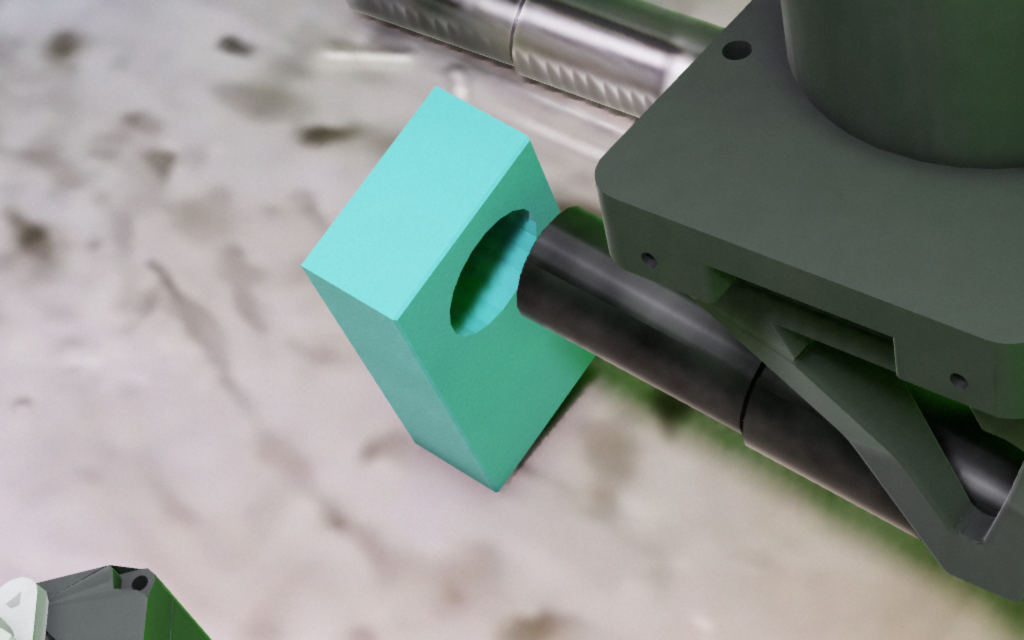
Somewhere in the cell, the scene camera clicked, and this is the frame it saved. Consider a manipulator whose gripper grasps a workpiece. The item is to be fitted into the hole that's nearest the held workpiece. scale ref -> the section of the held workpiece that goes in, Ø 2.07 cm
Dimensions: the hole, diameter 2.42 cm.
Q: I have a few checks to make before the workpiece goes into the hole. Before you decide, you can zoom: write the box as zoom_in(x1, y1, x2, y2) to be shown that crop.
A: zoom_in(400, 80, 890, 570)
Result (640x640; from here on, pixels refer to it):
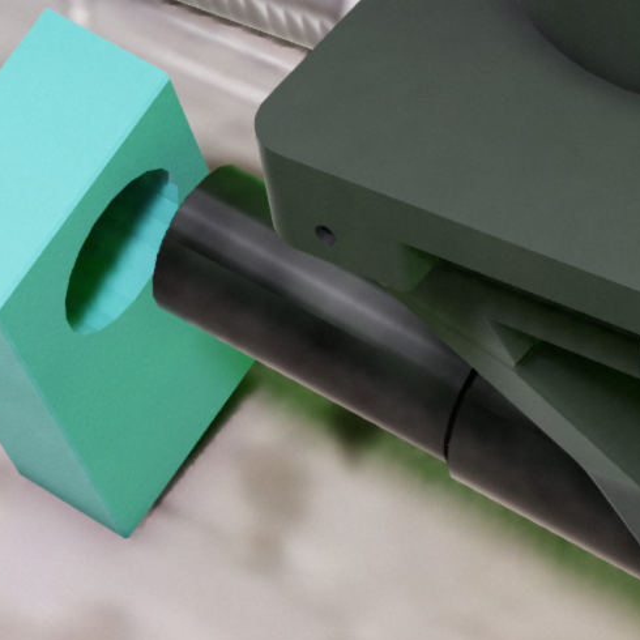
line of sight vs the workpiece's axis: 67.2°
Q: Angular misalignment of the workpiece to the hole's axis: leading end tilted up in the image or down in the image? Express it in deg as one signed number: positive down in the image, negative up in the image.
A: 1.5
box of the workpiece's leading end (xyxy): [147, 162, 240, 306]
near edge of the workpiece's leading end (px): (167, 218)
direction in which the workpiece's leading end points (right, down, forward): [-0.81, -0.44, 0.39]
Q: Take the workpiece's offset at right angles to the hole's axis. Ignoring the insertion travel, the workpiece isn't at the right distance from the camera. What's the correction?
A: Move it farther from the camera.
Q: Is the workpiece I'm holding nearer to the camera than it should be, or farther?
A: It's nearer than it should be.
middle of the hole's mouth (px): (122, 252)
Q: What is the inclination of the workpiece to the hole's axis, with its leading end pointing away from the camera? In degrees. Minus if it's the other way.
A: -0.2
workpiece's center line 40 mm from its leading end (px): (455, 372)
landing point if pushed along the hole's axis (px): (140, 204)
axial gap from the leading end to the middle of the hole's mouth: 8.8 mm
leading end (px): (195, 235)
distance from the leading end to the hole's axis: 7.0 mm
